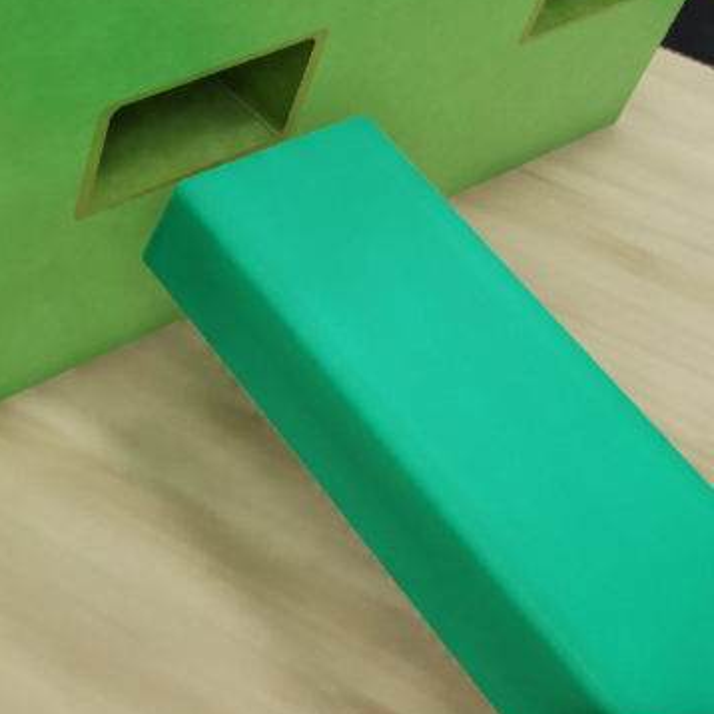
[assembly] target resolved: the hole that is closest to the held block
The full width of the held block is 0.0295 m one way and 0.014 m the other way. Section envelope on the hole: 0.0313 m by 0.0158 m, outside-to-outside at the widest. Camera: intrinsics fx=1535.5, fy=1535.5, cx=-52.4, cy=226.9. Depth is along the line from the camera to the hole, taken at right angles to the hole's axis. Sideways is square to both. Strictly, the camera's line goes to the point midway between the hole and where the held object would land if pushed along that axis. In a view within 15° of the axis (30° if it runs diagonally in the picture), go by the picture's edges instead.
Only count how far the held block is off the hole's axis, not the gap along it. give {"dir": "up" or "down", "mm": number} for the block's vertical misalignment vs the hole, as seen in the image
{"dir": "down", "mm": 1.1}
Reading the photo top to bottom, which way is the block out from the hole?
Toward the bottom
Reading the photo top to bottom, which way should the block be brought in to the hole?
Toward the top
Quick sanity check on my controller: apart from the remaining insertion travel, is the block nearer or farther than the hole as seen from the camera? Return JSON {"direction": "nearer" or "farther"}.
{"direction": "farther"}
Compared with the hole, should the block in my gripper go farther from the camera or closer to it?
It should go closer to the camera.
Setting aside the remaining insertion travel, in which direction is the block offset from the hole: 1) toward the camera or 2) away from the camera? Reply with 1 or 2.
2
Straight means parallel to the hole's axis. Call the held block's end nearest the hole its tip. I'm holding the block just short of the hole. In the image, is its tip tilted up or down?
Up
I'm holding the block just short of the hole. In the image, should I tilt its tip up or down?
Down
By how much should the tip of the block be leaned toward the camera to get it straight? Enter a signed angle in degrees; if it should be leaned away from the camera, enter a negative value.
-5.0°
